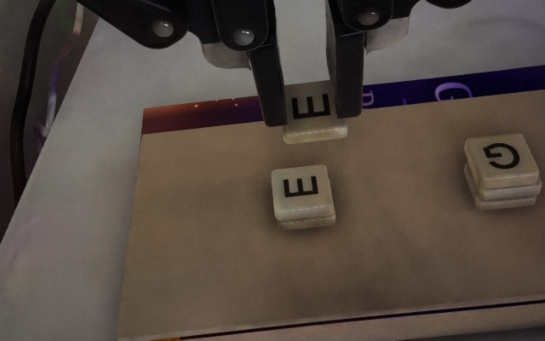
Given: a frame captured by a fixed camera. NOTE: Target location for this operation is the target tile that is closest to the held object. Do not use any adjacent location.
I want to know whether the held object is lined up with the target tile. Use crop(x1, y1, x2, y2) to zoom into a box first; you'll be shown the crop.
crop(200, 80, 400, 280)
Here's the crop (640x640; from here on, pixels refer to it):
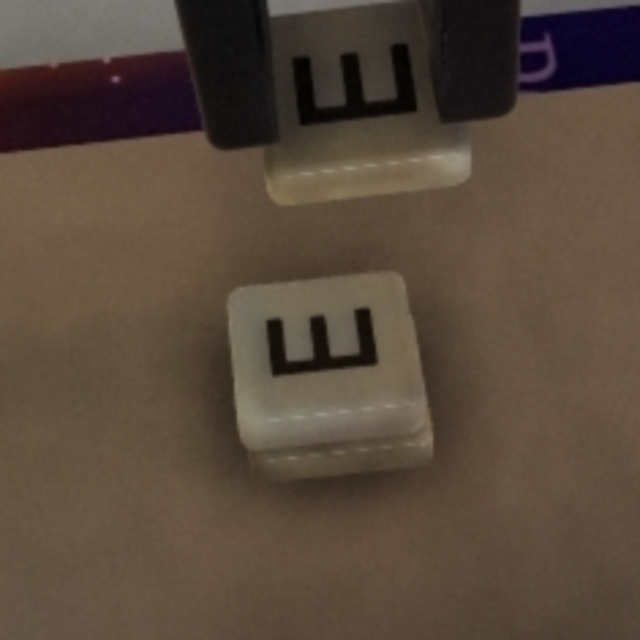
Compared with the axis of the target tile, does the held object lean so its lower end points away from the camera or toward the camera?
away
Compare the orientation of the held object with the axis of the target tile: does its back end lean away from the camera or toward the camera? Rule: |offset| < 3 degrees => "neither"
toward
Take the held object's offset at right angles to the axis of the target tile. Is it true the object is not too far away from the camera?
No
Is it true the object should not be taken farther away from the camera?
Yes
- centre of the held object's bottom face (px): [360, 113]
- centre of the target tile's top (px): [322, 341]
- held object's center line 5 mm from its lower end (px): [358, 83]
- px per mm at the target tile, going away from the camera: 7.2
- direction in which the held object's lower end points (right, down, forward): [0.10, 0.50, 0.86]
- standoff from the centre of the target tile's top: 27 mm
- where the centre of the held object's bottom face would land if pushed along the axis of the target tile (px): [372, 302]
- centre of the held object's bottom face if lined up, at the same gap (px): [305, 153]
